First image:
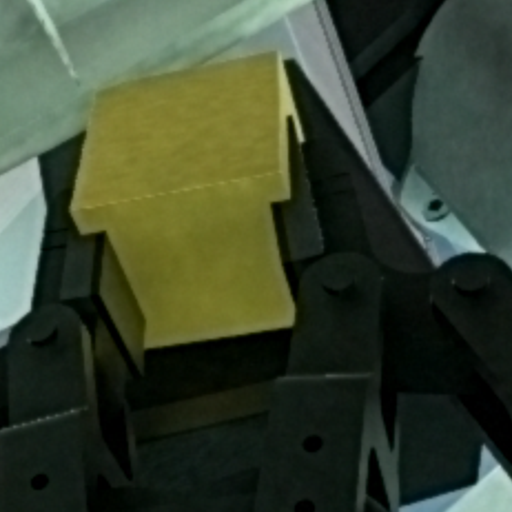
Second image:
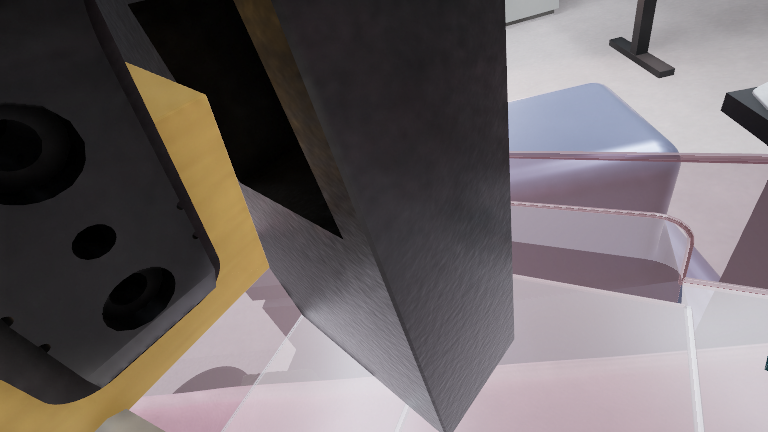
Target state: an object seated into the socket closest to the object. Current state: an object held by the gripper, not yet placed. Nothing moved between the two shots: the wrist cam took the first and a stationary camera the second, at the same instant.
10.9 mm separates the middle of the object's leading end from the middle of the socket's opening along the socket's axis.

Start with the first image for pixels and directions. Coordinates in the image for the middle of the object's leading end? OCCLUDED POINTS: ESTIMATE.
[231, 268]

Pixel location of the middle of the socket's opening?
[204, 325]

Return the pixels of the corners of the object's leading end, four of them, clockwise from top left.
[151, 221], [318, 191], [326, 321], [136, 350]

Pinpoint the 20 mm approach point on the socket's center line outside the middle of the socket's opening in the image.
[194, 245]

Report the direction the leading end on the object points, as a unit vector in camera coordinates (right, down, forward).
[0.24, 0.77, 0.59]

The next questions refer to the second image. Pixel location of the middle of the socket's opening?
[235, 122]

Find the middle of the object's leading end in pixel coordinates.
[169, 161]

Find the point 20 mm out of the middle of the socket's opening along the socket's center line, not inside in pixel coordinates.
[114, 192]

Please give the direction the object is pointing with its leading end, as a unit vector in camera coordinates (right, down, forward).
[0.51, -0.63, 0.59]

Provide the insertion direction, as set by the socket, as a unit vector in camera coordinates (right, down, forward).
[0.66, -0.61, 0.44]

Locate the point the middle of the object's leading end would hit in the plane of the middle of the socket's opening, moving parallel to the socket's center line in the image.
[224, 128]

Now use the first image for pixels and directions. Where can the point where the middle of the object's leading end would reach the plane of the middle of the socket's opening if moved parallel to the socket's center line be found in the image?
[235, 310]

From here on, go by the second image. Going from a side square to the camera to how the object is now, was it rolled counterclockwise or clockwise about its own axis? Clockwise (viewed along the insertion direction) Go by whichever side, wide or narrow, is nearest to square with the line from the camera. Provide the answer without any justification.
Clockwise

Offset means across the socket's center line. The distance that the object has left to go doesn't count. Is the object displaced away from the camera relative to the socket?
Yes

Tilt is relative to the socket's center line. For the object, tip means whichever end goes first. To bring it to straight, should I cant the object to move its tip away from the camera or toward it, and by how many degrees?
Tip toward the camera, 11.7°

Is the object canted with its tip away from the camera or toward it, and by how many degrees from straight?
Tip away from the camera, 11.7°

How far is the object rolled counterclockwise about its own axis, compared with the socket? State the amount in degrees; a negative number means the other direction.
-16.6

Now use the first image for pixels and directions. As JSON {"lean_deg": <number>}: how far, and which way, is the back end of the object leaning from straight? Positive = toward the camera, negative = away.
{"lean_deg": 4.4}

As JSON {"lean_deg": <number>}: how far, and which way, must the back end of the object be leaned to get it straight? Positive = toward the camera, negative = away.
{"lean_deg": -4.4}

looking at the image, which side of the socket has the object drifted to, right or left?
right
